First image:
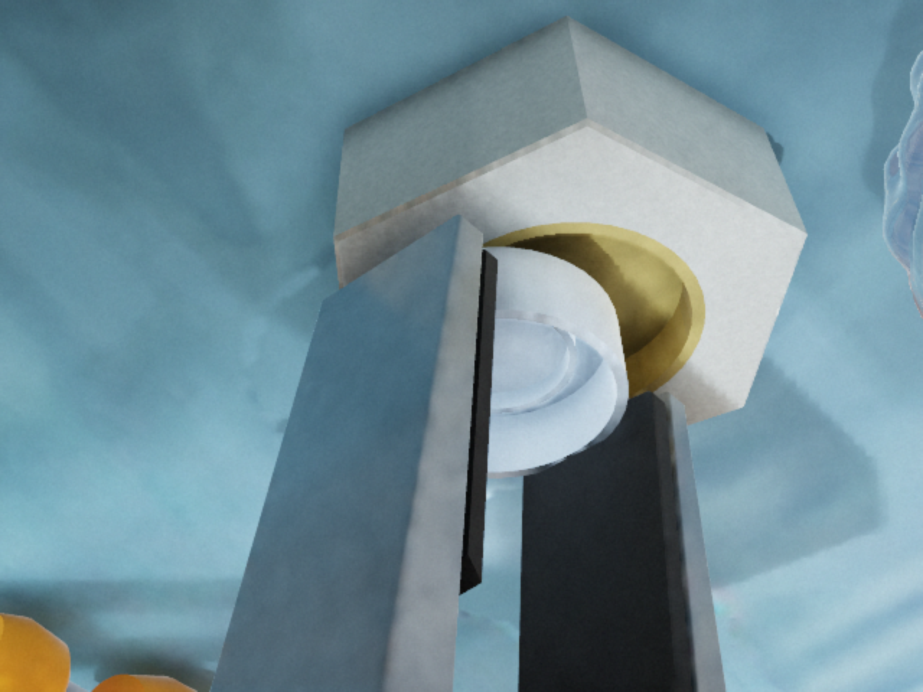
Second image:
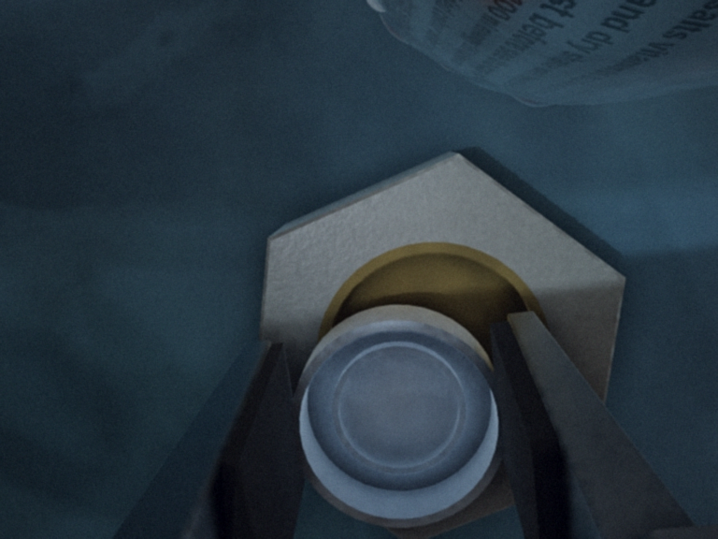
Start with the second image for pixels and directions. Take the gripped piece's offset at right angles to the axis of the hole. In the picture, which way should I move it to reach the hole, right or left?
right

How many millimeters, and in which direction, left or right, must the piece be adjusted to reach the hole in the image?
7 mm, right

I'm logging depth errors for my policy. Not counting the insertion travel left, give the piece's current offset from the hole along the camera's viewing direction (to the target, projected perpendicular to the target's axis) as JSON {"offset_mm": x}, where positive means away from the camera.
{"offset_mm": 7}

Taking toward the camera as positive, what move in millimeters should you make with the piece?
7 mm
